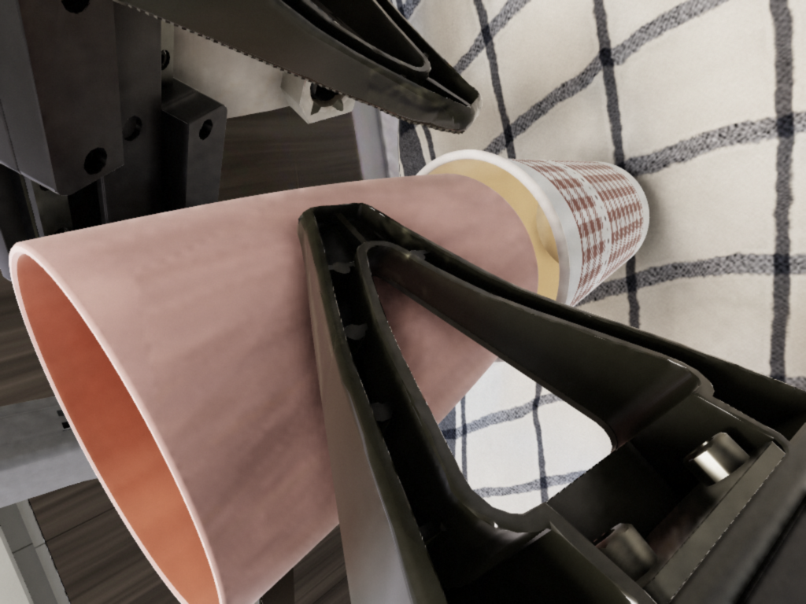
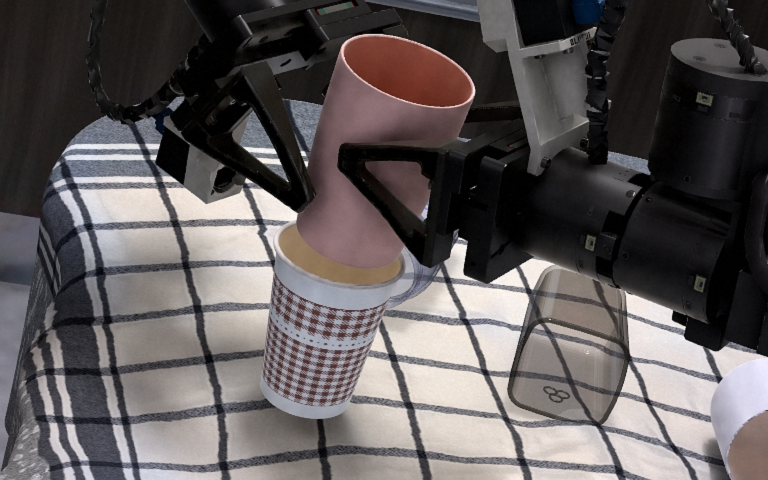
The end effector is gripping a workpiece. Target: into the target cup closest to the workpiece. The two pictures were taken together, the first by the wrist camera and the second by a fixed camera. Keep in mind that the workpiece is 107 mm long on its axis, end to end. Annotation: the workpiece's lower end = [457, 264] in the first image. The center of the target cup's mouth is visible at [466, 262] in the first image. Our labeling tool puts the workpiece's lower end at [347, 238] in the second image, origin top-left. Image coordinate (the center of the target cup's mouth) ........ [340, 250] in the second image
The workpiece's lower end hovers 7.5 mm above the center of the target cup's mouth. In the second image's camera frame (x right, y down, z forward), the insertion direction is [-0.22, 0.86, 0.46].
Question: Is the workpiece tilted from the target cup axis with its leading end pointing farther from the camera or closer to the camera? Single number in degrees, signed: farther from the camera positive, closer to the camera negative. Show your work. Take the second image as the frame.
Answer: Leading end at [347, 238]
50 mm back along its center line: [375, 161]
If it were straight, that would be at [367, 156]
The difference has a component of 2.3 px closer to the camera
At about 0.8 px/mm, that's 2.3 / 0.8 = 2.9 mm
Its rear end leans asin(2.9 / 50) = 3° that way, so its leading end points farther from the camera
Answer: 3
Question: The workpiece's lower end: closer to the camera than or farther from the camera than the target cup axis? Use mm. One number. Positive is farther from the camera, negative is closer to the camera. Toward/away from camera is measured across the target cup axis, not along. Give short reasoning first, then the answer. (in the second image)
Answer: The second image: leading end at [347, 238], target cup at [340, 250]
The first image: leading end at [457, 264], target cup at [466, 262]
Let g be the gap along the axis, d the offset away from the second image's camera, and s the offset to the right in the second image
s ≈ 2.2 mm
In the second image it looks 7.4 mm out along the axis: 0.88 g + 0.47 d = 7.4
In the first image it looks -0.5 mm across the axis (down is positive): -0.89 d + 0.45 s = -0.5
Solving: g = 7.5 mm, d = 1.7 mm
Answer: 1.7
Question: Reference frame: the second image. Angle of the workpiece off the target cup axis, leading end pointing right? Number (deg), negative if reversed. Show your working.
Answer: Leading end at [347, 238]
50 mm back along its center line: [375, 161]
If it were straight, that would be at [367, 156]
The difference has a component of 8.3 px right
At about 1.89 px/mm, that's 8.3 / 1.89 = 4.4 mm
Its rear end leans asin(4.4 / 50) = 5° that way, so its leading end points left
Answer: -5
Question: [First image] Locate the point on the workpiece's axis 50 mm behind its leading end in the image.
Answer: [345, 322]
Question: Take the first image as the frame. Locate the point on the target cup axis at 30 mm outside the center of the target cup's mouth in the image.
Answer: [403, 284]
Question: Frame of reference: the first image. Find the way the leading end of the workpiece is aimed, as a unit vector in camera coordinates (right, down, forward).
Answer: [0.65, -0.35, 0.67]
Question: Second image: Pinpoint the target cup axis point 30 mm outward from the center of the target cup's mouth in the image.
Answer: [352, 202]
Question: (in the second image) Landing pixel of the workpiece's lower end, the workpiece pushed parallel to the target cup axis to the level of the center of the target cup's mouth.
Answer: [344, 250]
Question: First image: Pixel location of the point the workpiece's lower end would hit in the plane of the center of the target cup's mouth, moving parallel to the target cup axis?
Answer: [471, 259]
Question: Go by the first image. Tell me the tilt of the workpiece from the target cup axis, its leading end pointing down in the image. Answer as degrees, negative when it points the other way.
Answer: -5
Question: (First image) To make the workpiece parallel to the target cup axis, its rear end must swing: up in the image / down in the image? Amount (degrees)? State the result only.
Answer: up, 5 deg
